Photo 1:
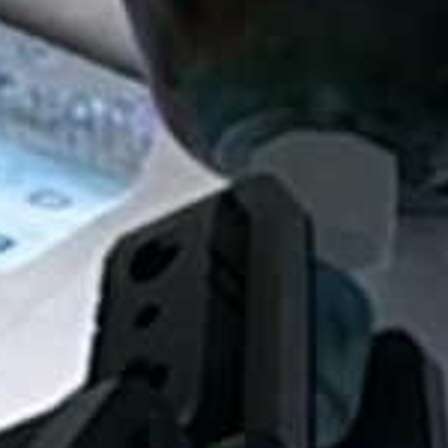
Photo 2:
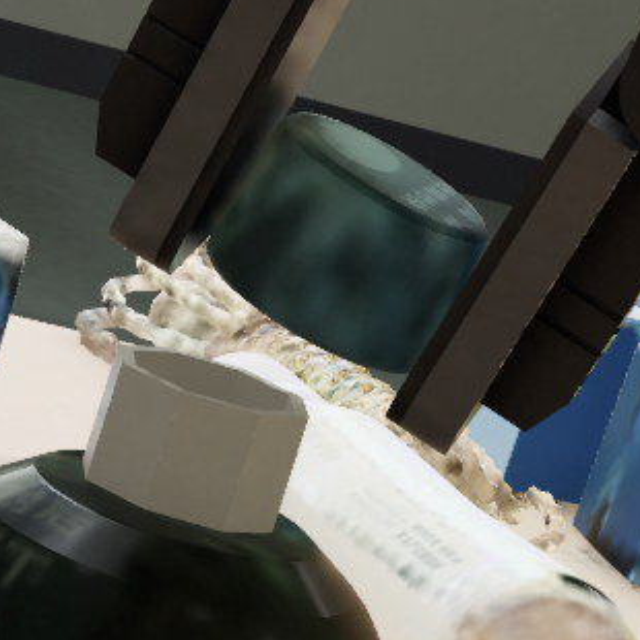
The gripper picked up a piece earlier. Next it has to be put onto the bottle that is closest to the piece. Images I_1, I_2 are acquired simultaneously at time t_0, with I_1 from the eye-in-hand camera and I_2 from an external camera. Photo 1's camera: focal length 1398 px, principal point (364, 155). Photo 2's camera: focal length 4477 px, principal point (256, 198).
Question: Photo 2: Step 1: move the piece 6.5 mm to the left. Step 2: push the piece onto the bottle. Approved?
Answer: No. Tilt the piece's tail end 12° to the left and 4° away from the viewer, pivoting on its leading end. Then make that move, and push it straight on.
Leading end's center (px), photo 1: (276, 299)
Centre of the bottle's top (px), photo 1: (317, 249)
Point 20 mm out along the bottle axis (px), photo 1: (304, 400)
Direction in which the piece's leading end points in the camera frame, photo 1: [0.15, -0.76, 0.64]
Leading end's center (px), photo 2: (308, 309)
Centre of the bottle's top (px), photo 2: (213, 380)
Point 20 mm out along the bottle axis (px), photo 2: (277, 181)
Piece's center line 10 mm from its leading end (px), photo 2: (361, 220)
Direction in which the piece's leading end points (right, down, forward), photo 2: [-0.49, 0.84, 0.22]
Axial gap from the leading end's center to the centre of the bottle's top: 9.3 mm
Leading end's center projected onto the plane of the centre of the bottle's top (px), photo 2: (279, 401)
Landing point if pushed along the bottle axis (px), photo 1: (283, 230)
